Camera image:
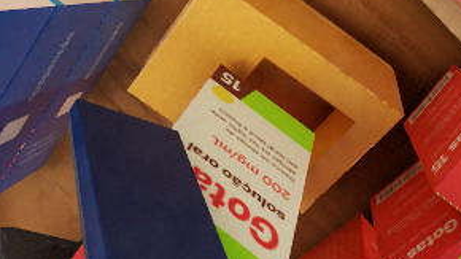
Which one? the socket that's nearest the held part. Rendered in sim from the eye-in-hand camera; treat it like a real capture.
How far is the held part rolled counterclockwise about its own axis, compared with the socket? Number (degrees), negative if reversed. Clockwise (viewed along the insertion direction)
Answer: 1.7
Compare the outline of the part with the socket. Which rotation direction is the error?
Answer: Counterclockwise
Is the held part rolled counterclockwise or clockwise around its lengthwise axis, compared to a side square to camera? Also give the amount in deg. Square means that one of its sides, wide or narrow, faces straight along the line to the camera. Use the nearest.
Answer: 11.2° clockwise
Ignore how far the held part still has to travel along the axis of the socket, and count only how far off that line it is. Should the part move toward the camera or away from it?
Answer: away
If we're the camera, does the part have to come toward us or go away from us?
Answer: away from us
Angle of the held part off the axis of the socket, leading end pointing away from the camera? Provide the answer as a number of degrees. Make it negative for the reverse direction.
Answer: 6.7
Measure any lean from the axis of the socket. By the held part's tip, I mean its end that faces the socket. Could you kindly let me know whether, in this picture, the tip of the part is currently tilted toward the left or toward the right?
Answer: The tip is tilted toward the right.
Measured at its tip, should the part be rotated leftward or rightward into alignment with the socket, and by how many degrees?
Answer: Leftward, 5.1°
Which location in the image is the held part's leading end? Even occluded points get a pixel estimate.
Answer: (240, 132)
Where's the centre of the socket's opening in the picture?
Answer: (281, 121)
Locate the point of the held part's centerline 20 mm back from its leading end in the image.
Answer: (227, 157)
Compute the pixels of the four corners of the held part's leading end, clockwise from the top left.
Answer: (221, 62), (315, 133), (258, 199), (169, 131)
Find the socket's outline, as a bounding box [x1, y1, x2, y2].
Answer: [209, 56, 356, 181]
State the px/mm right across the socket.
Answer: 2.8
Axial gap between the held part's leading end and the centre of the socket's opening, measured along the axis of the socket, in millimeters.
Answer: 15.9 mm
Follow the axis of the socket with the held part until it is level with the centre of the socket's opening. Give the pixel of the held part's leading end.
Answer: (245, 110)
